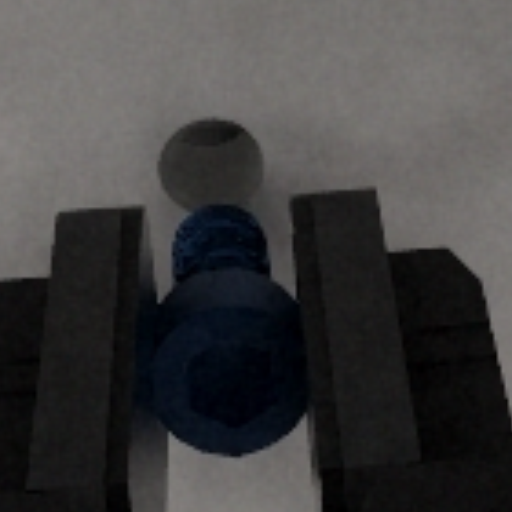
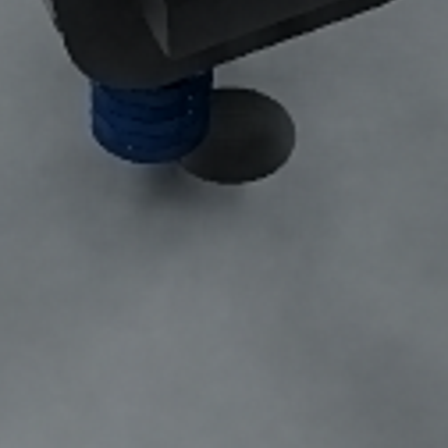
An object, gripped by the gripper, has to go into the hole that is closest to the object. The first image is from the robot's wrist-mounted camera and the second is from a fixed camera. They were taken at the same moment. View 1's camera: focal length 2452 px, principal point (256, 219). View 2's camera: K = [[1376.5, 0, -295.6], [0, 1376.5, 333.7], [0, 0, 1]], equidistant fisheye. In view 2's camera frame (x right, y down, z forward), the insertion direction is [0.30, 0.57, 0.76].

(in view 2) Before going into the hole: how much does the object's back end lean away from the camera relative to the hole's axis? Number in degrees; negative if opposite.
+1.5
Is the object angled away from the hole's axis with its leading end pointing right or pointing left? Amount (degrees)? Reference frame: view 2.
Left, 5.0°
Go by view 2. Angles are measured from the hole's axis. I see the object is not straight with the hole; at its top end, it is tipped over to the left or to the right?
It is tipped to the right.
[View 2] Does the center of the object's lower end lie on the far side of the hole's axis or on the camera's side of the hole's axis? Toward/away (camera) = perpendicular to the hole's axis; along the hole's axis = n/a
Camera's side
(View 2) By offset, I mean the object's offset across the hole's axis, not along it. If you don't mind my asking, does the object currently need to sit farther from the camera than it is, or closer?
farther
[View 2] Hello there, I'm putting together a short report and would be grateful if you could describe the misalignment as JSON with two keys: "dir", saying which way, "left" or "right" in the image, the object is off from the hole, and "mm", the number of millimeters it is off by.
{"dir": "left", "mm": 5.5}
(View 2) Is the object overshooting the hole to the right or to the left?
left
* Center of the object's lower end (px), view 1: (219, 245)
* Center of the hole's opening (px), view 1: (211, 168)
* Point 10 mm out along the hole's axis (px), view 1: (216, 219)
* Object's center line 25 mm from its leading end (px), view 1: (230, 365)
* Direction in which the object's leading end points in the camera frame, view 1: [-0.05, -0.36, 0.93]
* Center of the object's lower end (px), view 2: (150, 122)
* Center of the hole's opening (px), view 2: (230, 133)
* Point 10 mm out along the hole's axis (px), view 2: (226, 26)
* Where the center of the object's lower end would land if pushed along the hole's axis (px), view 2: (153, 156)
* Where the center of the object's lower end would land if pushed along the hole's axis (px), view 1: (218, 228)
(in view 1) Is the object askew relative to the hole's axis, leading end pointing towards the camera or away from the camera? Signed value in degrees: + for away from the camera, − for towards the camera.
+5.2
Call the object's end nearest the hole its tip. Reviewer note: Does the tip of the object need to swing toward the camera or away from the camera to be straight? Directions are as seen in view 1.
The tip needs to swing 5.2° toward the camera.
